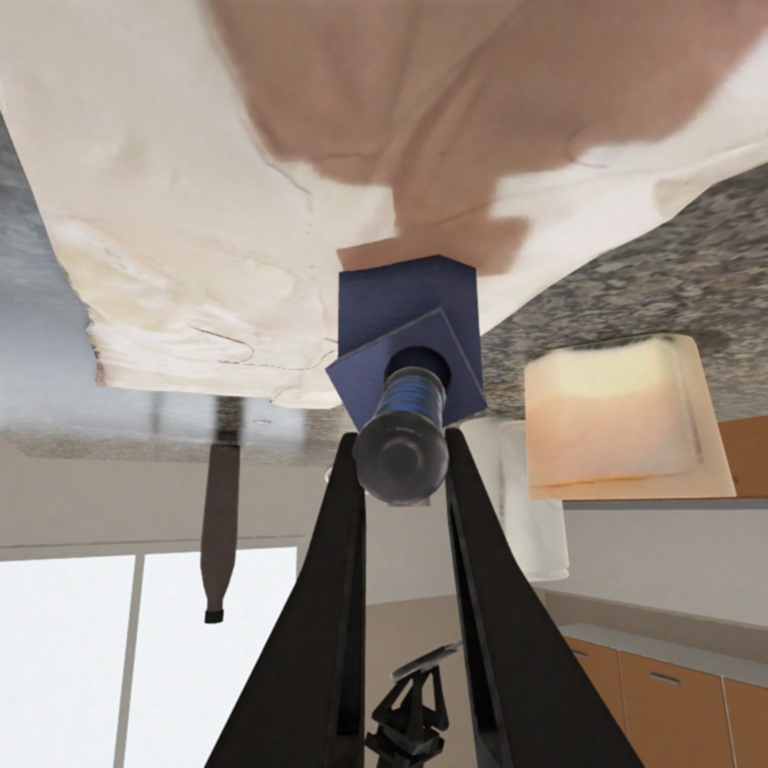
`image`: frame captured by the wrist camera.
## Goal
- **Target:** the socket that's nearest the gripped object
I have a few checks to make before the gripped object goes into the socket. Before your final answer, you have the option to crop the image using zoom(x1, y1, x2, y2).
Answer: zoom(320, 290, 520, 490)
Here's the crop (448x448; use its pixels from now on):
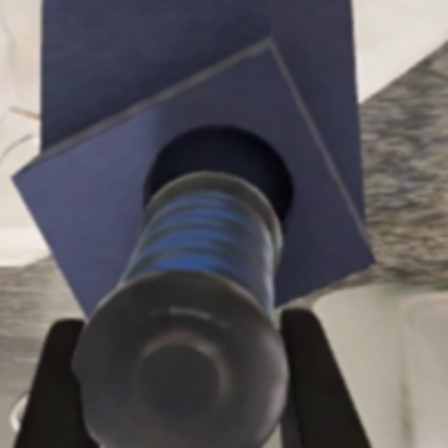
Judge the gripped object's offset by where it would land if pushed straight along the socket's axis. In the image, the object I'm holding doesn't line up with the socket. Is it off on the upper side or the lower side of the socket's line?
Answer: lower
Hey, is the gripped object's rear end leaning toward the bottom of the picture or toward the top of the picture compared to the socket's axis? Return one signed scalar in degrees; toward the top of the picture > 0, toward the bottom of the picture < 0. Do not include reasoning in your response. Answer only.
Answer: 1
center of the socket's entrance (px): [217, 200]
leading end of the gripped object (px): [209, 240]
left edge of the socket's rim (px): [142, 198]
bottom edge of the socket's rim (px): [216, 273]
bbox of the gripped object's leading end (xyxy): [139, 170, 281, 308]
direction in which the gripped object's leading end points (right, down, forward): [0.11, -0.20, 0.97]
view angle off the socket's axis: 13°
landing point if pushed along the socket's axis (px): [216, 213]
